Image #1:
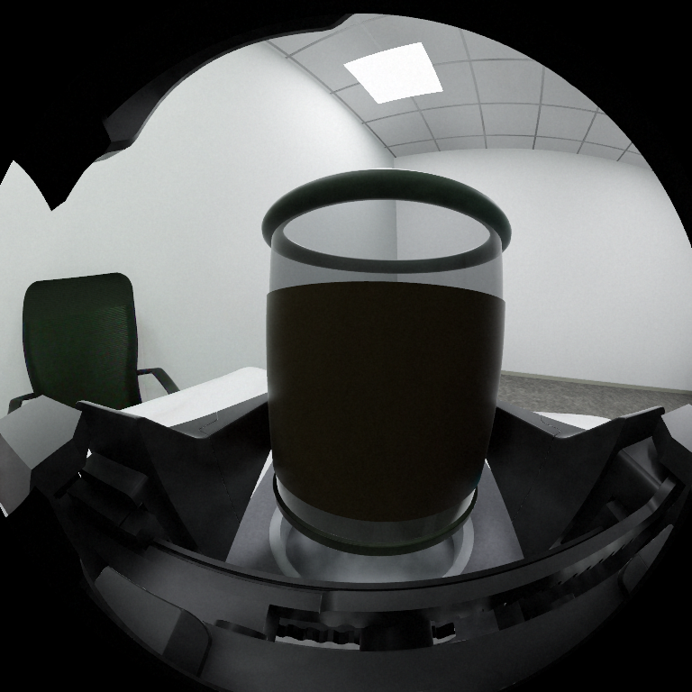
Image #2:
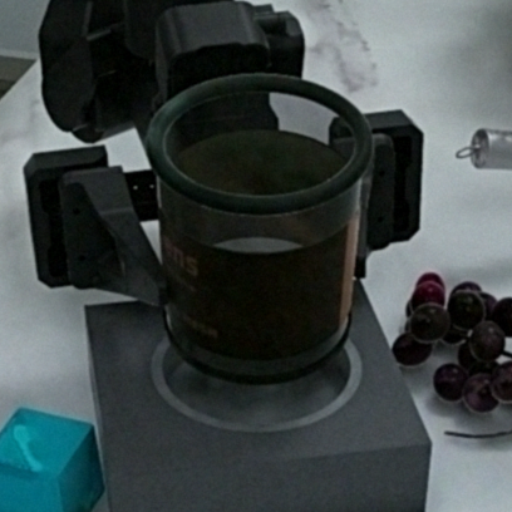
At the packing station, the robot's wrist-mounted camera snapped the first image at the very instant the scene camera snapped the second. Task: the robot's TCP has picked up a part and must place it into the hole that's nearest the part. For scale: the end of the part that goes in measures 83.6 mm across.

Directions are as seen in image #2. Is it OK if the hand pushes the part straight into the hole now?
No. Swing the part's upper end 7.6° further from the camera, pivoting on its lower end. Then push it straight in.

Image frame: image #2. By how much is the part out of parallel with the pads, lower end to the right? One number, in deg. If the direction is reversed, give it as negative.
0.6
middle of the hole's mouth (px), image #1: [372, 522]
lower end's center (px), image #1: [375, 483]
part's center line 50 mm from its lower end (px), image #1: [383, 366]
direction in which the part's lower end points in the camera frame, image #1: [-0.03, 1.00, 0.07]
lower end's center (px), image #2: [257, 319]
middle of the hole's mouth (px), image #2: [256, 364]
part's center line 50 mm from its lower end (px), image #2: [258, 232]
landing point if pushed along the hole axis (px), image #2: [256, 365]
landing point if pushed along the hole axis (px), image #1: [372, 521]

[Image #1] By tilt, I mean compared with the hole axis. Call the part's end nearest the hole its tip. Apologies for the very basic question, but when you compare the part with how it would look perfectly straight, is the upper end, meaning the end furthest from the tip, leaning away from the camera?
Yes

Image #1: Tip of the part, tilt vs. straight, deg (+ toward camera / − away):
7.6°
